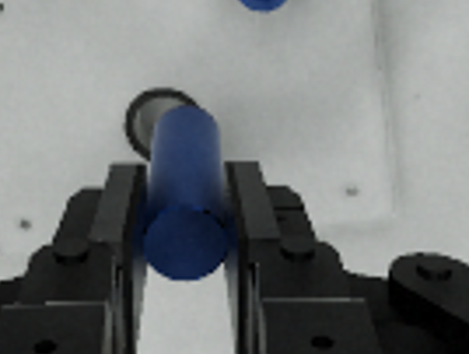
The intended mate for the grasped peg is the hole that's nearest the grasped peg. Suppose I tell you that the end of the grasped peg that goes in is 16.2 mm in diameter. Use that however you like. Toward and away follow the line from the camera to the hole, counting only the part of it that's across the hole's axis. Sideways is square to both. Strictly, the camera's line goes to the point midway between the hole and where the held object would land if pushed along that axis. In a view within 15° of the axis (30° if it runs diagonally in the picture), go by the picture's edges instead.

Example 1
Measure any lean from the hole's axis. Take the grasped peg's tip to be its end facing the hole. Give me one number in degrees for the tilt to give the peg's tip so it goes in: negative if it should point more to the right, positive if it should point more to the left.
-7.2°
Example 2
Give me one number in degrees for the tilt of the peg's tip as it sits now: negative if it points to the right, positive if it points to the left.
+7.2°
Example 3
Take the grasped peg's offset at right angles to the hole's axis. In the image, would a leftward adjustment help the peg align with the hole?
Yes
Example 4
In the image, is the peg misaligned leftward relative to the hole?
No
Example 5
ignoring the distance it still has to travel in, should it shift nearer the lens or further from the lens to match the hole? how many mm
further from the lens, 7.0 mm
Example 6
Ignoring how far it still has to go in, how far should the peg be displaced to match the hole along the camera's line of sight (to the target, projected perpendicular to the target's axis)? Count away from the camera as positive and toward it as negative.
+7.0 mm
